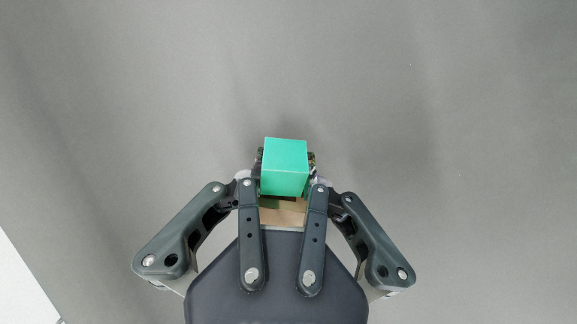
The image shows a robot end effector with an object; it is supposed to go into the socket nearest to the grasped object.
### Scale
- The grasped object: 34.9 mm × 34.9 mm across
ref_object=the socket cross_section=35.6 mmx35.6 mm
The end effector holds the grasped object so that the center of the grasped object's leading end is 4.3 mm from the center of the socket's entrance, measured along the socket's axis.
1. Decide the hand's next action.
Tilt the object's tail end 7 degrees away from the camera, pivoting on its leading end. Turn it 4 degrees clockwise, as seen from its tail end. Move the object 2.1 mm toward the camera. Then guide it straight in.
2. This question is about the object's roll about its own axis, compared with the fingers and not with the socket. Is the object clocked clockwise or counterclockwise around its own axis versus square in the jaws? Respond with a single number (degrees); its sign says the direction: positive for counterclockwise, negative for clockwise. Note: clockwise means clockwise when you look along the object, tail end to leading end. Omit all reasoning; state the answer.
2
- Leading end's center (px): [281, 179]
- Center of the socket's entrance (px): [280, 184]
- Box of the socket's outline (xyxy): [257, 168, 299, 202]
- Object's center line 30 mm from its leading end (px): [285, 157]
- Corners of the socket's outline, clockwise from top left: [264, 168], [299, 172], [299, 202], [257, 197]
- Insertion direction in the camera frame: [-0.14, 0.73, 0.67]
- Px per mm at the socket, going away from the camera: 0.8
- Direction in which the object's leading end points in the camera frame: [-0.13, 0.64, 0.75]
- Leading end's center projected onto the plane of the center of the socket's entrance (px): [280, 182]
